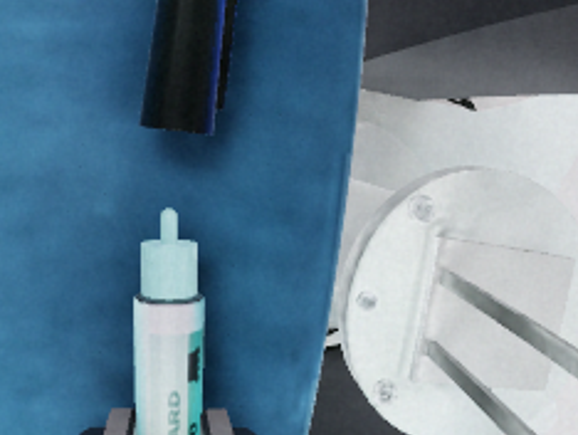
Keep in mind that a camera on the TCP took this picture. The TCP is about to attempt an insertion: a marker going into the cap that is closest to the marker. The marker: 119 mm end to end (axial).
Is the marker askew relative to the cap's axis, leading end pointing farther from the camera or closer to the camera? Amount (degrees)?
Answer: 1° farther
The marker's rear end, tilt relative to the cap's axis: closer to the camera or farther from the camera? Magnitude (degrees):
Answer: 1° closer
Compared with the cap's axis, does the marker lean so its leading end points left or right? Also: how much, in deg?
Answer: 7° left
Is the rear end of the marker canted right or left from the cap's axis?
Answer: Right
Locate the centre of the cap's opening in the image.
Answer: [175, 130]
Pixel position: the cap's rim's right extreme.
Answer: [207, 134]
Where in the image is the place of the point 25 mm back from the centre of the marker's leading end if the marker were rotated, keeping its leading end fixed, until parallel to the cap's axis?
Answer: [155, 316]
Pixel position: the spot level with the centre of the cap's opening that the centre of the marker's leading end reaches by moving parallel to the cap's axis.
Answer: [178, 131]
